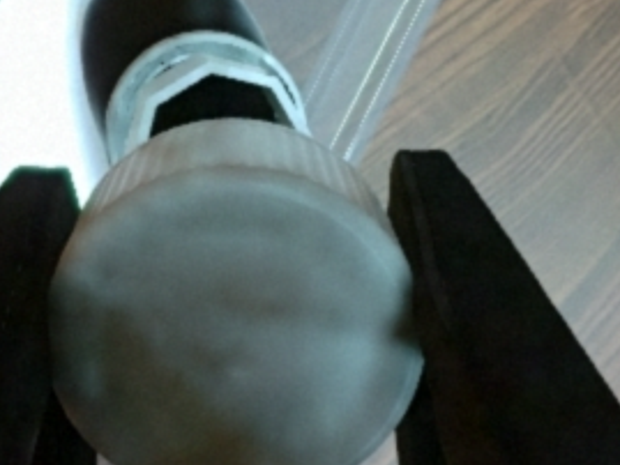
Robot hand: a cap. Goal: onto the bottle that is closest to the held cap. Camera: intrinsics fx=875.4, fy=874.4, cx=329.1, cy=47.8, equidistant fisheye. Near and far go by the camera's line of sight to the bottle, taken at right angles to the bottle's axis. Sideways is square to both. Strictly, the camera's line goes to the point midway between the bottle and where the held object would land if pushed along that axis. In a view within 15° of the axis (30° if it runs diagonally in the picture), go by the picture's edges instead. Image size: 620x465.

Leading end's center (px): (234, 278)
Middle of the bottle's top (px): (222, 153)
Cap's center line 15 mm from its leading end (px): (234, 353)
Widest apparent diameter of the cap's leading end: 327 px
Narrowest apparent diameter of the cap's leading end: 300 px
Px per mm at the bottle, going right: 7.6
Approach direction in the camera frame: [-0.28, -0.09, 0.96]
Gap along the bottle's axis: 37.1 mm
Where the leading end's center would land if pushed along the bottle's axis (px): (184, 181)
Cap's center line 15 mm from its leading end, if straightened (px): (269, 346)
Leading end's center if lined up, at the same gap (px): (288, 238)

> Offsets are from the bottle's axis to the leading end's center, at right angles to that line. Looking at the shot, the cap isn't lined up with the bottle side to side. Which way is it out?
Left

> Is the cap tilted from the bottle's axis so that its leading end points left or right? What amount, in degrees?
Right, 9°

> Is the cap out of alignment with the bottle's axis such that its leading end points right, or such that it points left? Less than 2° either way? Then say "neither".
Right
